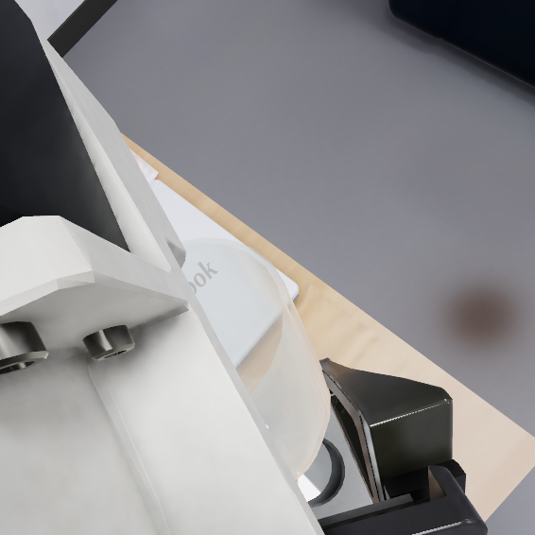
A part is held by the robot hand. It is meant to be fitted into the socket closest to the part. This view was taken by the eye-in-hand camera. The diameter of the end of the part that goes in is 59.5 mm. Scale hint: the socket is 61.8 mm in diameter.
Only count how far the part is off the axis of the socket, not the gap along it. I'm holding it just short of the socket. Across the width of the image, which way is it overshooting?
To the left.
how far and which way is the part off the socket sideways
11 mm left
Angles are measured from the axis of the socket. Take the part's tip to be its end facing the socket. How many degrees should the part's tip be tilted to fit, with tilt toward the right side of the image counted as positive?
-6°
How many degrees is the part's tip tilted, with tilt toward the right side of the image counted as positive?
6°
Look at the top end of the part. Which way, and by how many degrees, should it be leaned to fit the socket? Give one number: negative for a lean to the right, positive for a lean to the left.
-6°
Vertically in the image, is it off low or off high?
High
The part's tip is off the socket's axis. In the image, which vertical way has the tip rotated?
Down
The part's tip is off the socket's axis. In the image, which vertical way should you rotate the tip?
Up
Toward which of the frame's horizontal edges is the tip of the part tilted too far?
Toward the bottom edge
